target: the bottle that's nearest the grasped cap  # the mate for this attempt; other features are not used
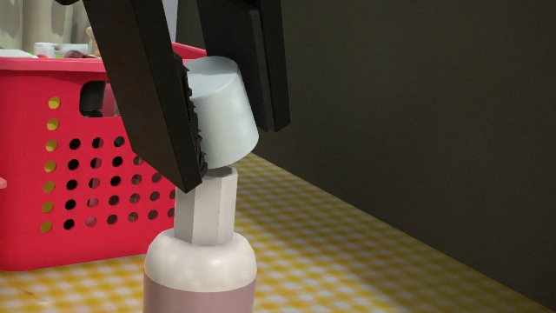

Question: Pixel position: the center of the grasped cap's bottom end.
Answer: [220, 145]
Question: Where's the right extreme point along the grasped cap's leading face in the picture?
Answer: [259, 137]
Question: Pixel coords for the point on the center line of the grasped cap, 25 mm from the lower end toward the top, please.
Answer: [198, 78]
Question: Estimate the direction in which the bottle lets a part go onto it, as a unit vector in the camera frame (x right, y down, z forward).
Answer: [-0.09, 0.97, 0.22]
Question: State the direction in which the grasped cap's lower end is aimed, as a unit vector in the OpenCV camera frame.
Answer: [0.23, 0.80, 0.55]
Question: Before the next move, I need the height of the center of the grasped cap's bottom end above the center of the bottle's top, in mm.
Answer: 8.4 mm
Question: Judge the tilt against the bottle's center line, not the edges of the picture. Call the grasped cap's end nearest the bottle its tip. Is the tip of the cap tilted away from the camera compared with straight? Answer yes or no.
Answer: yes
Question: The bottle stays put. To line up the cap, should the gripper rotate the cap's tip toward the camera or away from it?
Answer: Rotate the tip 21° toward the camera.
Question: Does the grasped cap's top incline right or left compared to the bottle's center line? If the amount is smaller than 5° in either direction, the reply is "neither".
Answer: left
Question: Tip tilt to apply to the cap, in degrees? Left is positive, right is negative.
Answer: +19°
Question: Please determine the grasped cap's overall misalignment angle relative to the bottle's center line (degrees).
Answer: 28°
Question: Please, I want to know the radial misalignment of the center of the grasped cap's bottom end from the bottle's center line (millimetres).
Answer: 3.7 mm
